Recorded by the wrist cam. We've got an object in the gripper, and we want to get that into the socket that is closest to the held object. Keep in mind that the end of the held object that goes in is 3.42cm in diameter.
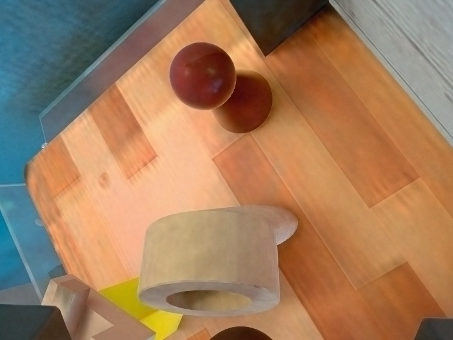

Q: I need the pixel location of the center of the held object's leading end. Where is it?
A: [244, 327]
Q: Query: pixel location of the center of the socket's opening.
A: [208, 301]
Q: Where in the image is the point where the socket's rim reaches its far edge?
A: [210, 311]
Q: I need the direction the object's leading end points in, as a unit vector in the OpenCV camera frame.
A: [0.10, -0.84, 0.54]
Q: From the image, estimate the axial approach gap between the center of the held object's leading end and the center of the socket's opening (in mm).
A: 11.0
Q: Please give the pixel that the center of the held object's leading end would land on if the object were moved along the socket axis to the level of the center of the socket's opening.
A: [244, 299]
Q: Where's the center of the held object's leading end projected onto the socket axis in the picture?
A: [207, 329]
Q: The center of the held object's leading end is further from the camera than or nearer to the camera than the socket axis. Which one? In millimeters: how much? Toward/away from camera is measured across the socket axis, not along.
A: 5.1 mm nearer
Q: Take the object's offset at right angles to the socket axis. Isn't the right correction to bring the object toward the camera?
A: No
